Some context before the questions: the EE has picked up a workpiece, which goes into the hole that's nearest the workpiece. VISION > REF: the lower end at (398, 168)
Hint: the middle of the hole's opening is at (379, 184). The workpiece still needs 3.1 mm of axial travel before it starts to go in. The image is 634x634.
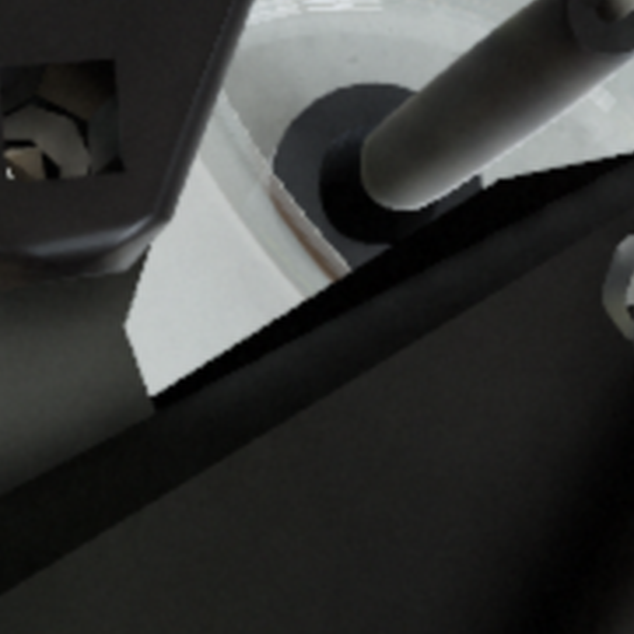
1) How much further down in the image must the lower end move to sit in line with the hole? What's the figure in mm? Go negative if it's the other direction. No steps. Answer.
1
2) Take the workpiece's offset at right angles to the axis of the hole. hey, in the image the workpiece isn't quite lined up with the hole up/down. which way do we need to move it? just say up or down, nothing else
down
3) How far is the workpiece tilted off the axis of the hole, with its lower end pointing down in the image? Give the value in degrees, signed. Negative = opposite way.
-4.1
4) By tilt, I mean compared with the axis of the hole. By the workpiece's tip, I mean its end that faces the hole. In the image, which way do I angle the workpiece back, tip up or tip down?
Tip down
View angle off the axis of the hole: 20.4°
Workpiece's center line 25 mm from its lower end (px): (456, 125)
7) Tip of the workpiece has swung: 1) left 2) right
1
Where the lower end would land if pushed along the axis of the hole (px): (394, 175)
